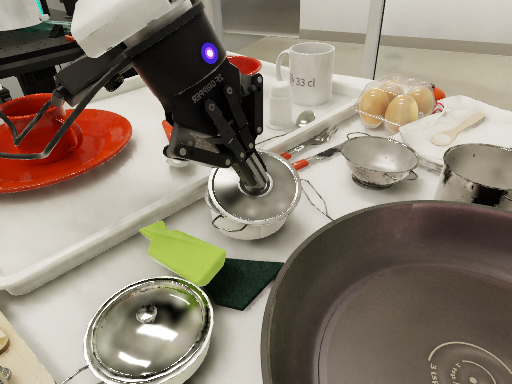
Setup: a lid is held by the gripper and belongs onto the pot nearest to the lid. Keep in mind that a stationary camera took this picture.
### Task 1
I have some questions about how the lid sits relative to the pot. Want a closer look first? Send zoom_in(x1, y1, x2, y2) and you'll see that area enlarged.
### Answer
zoom_in(160, 90, 380, 310)
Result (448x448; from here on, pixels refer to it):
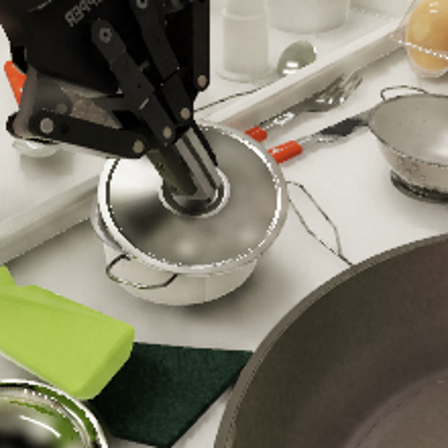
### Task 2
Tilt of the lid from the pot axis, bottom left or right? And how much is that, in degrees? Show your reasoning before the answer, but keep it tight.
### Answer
Bottom at (193, 193)
10 mm back along its center line: (194, 182)
If it were straight, that would be at (192, 177)
The difference has a component of 1.7 px right
At about 1.94 px/mm, that's 1.7 / 1.94 = 0.9 mm
Its top leans asin(0.9 / 10) = 5° that way, so its bottom points left
Answer: left, 5°
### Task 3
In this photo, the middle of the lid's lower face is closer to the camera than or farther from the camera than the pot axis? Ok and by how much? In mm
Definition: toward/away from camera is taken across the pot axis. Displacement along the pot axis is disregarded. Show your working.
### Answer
Bottom at (193, 193), pot at (179, 205)
Gap along the axis ≈ 17.9 mm
Pushed straight on, it lands at (195, 221)
Its miss has a component of 16.5 px closer to the camera
Scale that way ≈ 1.06 px/mm
Offset = 16.5 / 1.06 = 15.6 mm
Answer: closer, 15.6 mm
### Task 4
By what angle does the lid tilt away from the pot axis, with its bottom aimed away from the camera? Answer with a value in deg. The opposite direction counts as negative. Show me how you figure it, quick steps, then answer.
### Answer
If it were straight, the lid would be seen about 56° from end-on
It's seen about 35° from end-on
Its top leans 56 - 35 = 21° closer to the camera, so its bottom points farther from the camera
Answer: +21
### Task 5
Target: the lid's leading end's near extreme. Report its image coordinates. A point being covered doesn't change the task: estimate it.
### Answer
(195, 277)
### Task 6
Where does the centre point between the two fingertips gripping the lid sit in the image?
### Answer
(203, 190)
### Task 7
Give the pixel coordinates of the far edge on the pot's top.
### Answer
(177, 158)
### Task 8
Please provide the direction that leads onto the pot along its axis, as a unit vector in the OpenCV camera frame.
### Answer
[0.04, 0.82, 0.58]
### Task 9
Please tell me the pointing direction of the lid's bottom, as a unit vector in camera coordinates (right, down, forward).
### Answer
[-0.06, 0.56, 0.82]
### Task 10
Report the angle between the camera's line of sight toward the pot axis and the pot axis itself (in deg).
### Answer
55°
